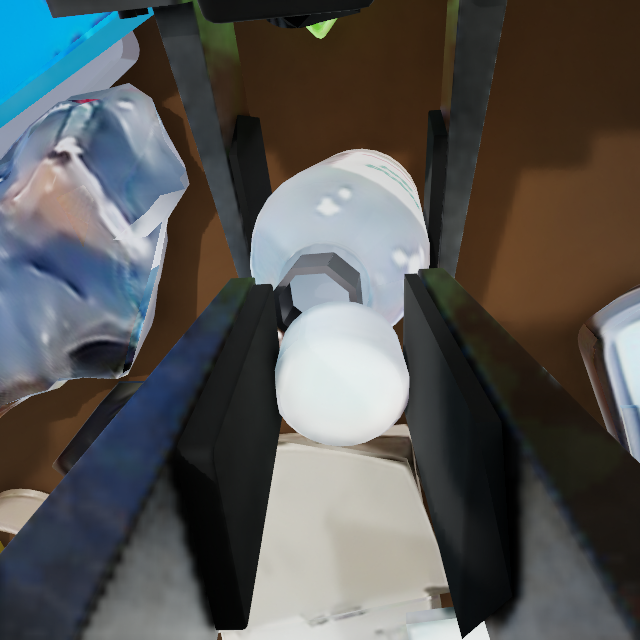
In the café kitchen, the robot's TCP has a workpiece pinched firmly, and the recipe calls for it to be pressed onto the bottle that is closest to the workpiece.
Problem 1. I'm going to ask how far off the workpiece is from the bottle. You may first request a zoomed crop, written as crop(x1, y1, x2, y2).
crop(200, 230, 470, 500)
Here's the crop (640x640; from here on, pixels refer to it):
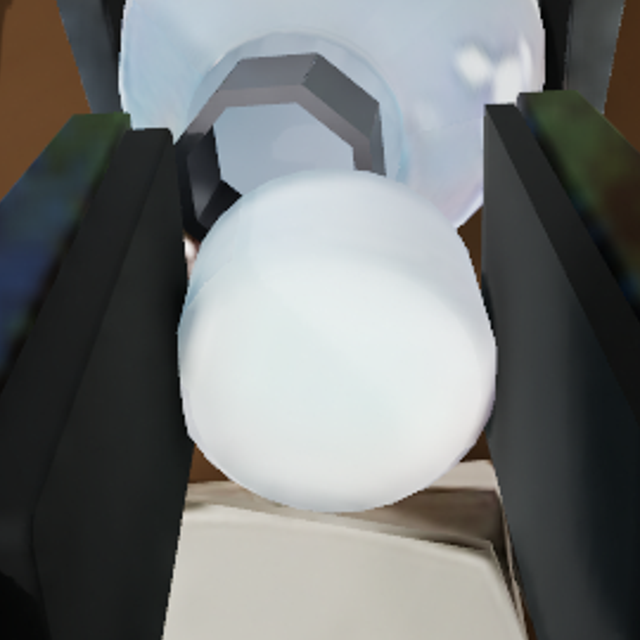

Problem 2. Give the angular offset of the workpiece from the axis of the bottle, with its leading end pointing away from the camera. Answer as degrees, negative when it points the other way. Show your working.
Leading end at x=332, y=302
10 mm back along its center line: x=333, y=370
If it were straight, that would be at x=315, y=372
The difference has a component of 7.1 px nearer to the camera
At about 12.45 px/mm, that's 7.1 / 12.45 = 0.6 mm
Its rear end leans asin(0.6 / 10) = 3° that way, so its leading end points further from the camera
Answer: +3

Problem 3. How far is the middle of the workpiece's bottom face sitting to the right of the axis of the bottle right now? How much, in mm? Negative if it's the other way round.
+7.2

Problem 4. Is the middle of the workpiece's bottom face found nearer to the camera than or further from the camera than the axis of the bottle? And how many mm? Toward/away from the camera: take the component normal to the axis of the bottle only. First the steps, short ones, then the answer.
Leading end at x=332, y=302, bottle at x=272, y=186
Gap along the axis ≈ 5.1 mm
Pushed straight on, it lands at x=339, y=271
Its miss has a component of 59.5 px further from the camera
Scale that way ≈ 11.24 px/mm
Offset = 59.5 / 11.24 = 5.3 mm
Answer: further, 5.3 mm

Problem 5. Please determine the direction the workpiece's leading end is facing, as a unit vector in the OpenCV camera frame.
[0.03, -0.39, 0.92]
